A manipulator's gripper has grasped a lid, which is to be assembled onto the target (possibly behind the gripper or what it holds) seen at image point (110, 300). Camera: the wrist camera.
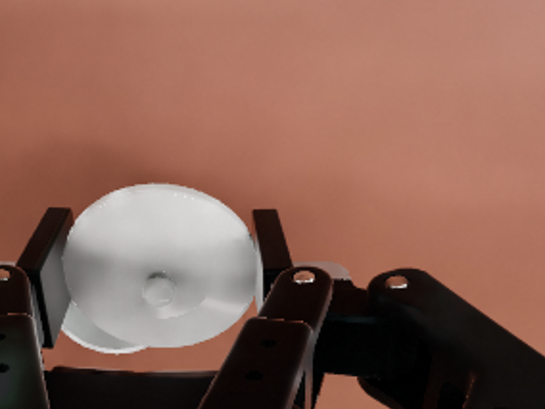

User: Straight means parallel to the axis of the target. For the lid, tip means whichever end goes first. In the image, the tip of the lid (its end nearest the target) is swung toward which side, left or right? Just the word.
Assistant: left
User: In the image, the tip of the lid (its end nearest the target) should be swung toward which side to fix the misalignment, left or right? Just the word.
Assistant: right
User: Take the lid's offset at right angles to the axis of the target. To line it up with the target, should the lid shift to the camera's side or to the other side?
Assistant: the other side
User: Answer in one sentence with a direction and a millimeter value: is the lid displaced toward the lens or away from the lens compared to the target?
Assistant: It is displaced 30.9 mm toward the lens.
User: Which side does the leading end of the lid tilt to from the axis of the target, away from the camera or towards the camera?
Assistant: Towards
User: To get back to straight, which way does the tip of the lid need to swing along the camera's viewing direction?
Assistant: Away from the camera
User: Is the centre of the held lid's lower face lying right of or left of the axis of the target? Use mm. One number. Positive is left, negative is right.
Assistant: -12.3
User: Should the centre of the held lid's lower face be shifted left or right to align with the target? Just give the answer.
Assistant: Left
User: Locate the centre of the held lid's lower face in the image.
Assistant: (160, 267)
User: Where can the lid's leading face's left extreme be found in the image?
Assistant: (65, 247)
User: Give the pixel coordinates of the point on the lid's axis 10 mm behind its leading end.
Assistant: (159, 289)
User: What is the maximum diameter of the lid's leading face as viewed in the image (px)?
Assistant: 194 px
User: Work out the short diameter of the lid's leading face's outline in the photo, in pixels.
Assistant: 155 px
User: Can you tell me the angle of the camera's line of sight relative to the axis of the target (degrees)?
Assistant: 31 deg
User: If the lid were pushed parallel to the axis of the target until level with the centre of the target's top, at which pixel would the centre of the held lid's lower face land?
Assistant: (166, 226)
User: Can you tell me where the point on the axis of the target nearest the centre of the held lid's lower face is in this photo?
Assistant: (96, 348)
